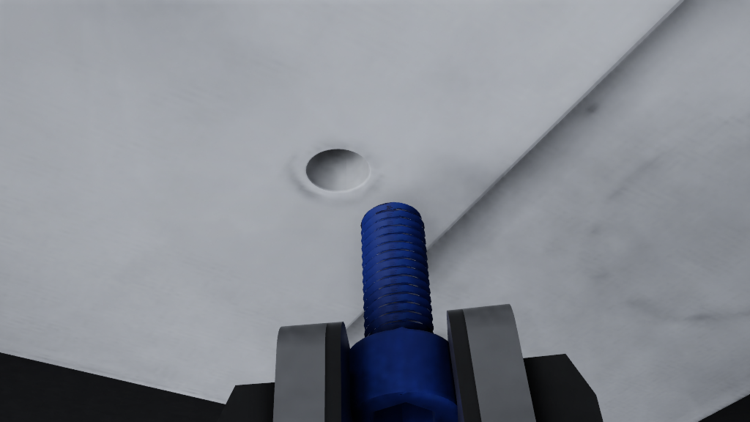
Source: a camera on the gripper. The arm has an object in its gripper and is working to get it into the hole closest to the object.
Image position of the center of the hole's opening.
[338, 171]
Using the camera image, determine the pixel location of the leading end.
[392, 222]
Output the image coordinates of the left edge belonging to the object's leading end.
[360, 223]
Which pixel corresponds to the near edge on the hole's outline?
[336, 150]
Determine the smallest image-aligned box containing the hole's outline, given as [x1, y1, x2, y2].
[307, 150, 369, 192]
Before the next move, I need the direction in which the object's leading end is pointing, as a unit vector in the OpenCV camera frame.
[-0.03, -0.76, 0.65]
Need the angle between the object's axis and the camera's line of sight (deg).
51°
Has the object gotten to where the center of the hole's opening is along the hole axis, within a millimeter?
no
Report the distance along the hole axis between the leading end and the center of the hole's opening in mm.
13.6 mm
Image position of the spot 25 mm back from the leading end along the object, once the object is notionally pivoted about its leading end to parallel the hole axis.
[400, 397]
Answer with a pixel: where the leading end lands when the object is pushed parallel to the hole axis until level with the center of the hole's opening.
[389, 147]
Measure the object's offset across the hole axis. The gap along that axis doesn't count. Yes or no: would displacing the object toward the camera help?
No
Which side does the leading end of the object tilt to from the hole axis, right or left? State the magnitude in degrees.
left, 1°
